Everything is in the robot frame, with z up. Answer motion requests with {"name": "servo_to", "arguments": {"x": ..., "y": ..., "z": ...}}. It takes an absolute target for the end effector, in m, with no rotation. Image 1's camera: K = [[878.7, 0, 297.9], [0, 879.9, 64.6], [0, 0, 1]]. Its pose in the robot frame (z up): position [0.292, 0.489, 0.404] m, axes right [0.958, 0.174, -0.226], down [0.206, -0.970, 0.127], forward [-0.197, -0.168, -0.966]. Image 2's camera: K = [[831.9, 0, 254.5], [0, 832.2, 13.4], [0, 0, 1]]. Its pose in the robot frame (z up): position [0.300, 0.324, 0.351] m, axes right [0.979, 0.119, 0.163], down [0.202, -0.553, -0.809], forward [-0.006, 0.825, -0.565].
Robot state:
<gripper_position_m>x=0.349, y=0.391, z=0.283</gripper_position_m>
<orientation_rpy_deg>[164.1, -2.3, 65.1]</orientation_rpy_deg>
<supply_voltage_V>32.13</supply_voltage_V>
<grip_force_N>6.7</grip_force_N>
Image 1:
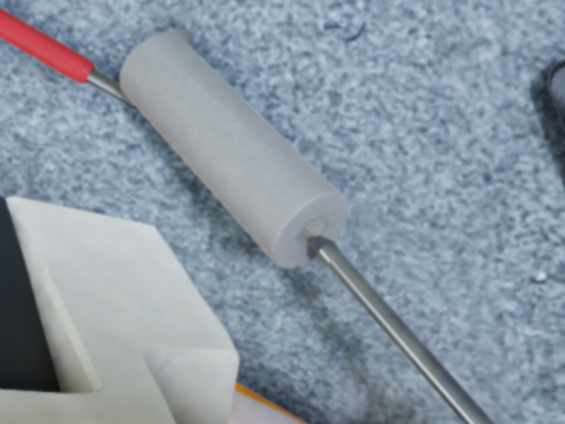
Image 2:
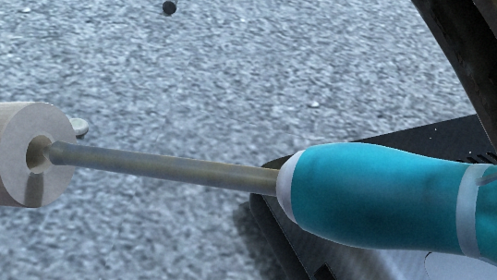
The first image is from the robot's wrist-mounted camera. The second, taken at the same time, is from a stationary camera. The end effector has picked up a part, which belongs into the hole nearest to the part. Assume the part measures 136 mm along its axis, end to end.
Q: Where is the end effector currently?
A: x=0.349, y=0.391, z=0.283
